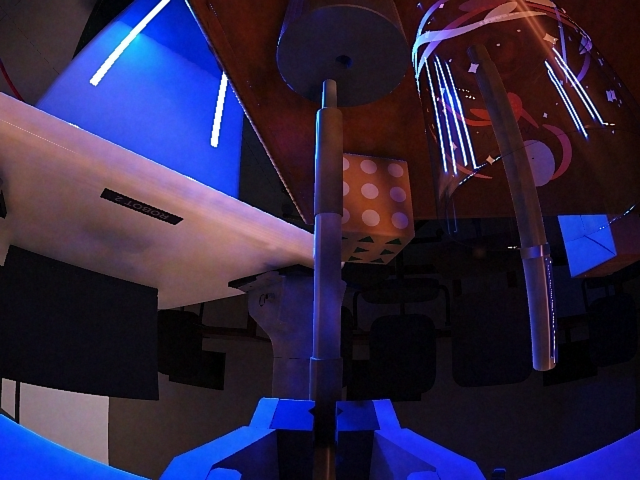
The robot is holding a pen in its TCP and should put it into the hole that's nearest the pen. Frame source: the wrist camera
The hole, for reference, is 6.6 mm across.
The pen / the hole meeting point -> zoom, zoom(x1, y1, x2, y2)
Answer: zoom(260, 40, 390, 170)
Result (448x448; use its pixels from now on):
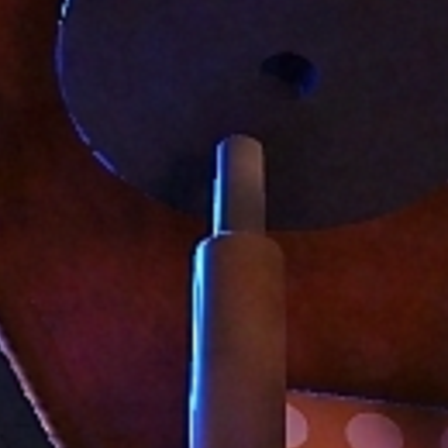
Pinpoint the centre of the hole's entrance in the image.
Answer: [286, 77]
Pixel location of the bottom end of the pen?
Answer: [240, 147]
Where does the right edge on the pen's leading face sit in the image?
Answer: [263, 147]
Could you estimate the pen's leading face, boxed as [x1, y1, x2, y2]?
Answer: [217, 133, 263, 161]
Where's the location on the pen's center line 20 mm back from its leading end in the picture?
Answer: [239, 301]
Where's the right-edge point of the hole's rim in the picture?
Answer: [318, 77]
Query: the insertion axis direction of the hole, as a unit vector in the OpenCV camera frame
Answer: [0.03, -0.93, 0.37]
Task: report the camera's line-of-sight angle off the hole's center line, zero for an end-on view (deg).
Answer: 36.4°
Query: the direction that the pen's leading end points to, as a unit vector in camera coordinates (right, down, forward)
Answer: [0.02, -0.98, 0.22]
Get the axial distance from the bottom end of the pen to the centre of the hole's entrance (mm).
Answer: 7 mm
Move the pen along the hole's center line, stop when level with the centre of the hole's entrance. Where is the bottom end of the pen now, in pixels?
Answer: [241, 106]
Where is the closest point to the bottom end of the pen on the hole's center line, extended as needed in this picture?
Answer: [287, 117]
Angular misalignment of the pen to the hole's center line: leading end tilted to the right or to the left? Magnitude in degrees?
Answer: left, 0.5°
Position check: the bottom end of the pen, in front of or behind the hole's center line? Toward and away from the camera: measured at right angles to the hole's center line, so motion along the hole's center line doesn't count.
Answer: behind
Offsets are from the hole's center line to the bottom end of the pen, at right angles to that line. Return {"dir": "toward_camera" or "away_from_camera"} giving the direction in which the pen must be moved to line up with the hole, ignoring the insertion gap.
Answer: {"dir": "toward_camera"}
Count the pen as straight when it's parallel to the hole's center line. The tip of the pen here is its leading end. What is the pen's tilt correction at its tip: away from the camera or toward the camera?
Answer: The tip needs 9.3° away from the camera.
